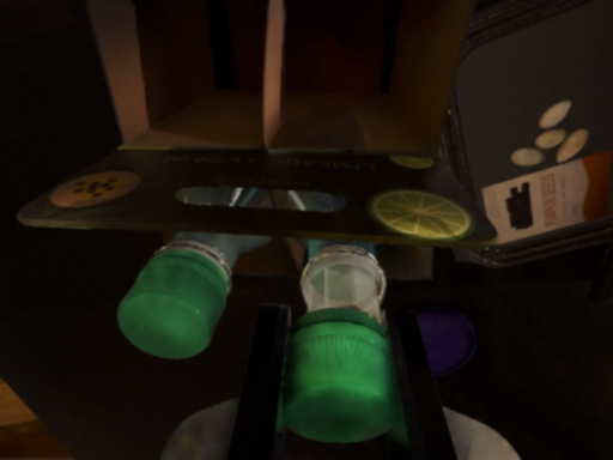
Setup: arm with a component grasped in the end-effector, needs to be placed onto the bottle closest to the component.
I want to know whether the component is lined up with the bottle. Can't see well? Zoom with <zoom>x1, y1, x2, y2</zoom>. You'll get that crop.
<zoom>260, 220, 480, 440</zoom>
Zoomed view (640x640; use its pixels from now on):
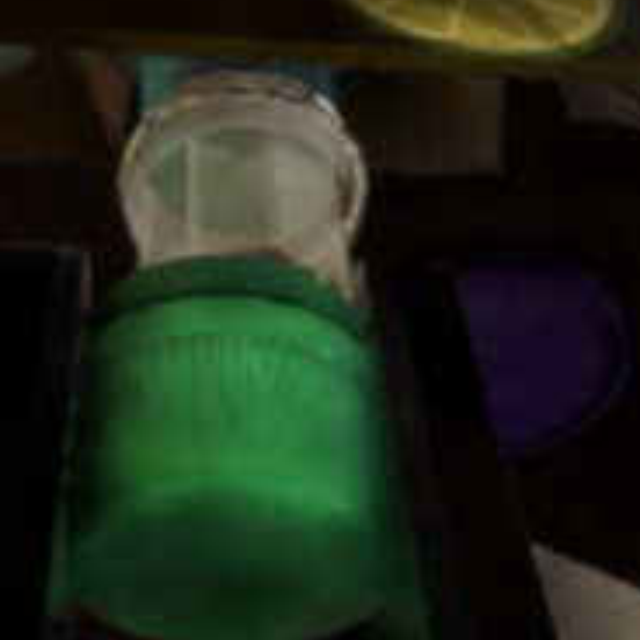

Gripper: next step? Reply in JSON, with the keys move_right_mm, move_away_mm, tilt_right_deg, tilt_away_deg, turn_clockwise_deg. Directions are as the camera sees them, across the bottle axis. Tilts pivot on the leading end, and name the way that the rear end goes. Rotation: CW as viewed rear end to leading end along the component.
{"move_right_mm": 2.5, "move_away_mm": 1.8, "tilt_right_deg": 0, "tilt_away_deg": -5, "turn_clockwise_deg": 0}
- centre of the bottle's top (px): [248, 319]
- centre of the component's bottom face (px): [221, 349]
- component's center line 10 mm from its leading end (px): [224, 459]
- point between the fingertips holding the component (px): [219, 320]
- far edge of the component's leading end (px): [225, 431]
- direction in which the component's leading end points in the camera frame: [0.04, -0.60, 0.80]
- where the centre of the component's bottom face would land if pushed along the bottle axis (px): [220, 305]
